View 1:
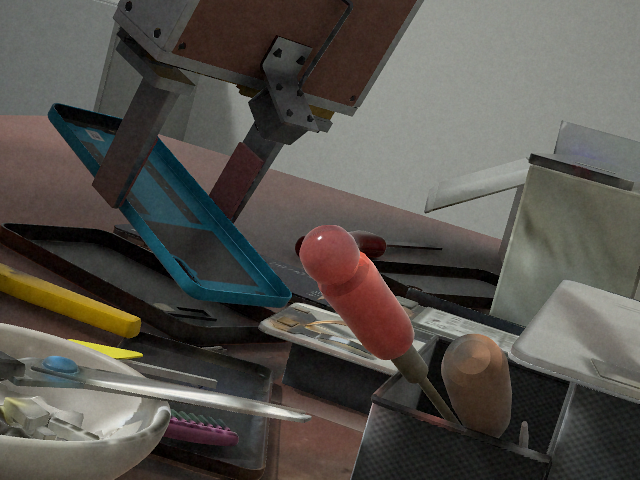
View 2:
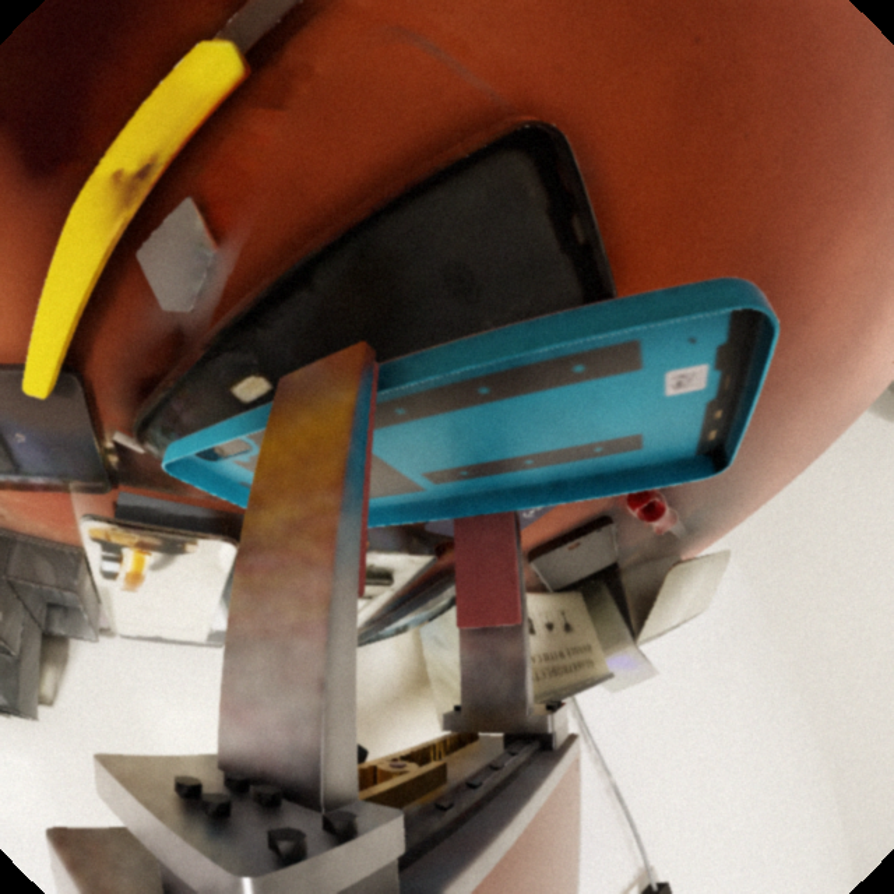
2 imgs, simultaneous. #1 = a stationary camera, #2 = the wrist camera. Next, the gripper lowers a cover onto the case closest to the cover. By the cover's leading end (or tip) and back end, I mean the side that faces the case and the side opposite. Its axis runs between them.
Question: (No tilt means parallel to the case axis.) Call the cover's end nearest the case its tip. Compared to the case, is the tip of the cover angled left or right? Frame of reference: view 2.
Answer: Right.
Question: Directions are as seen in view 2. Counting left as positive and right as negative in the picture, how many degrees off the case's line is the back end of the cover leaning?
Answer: 18°
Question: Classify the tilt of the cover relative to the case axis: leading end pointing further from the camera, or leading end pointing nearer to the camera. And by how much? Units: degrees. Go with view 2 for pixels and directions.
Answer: 11° nearer
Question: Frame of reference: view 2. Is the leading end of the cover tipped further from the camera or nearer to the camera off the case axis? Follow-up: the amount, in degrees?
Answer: 11° nearer
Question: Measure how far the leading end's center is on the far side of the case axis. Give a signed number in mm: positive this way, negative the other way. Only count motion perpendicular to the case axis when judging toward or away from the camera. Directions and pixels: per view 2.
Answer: 6
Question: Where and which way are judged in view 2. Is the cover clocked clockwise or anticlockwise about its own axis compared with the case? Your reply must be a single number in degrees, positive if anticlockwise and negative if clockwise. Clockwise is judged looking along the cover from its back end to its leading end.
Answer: -1
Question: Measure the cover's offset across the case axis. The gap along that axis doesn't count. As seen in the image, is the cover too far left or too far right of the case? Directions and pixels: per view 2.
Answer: Too far right
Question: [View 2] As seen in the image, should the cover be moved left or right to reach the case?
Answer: Left
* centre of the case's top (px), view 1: [143, 272]
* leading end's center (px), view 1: [162, 209]
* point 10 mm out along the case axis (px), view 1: [147, 254]
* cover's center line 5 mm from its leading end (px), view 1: [166, 202]
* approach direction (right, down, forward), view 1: [-0.26, 0.95, 0.16]
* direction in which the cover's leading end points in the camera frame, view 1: [-0.54, 0.78, 0.33]
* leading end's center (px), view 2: [429, 446]
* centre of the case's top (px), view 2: [367, 364]
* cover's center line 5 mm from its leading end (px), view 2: [428, 463]
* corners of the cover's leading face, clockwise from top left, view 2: [161, 443], [764, 264], [720, 449], [308, 514]
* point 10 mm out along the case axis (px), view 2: [371, 385]
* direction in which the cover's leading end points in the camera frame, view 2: [0.02, -0.90, 0.45]
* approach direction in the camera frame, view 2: [-0.27, -0.75, 0.61]
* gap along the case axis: 34 mm
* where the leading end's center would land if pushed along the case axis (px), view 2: [404, 369]
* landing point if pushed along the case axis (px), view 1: [147, 268]
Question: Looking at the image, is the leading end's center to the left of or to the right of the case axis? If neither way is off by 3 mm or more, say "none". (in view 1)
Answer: none
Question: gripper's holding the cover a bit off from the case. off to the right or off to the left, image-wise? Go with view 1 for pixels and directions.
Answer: to the right
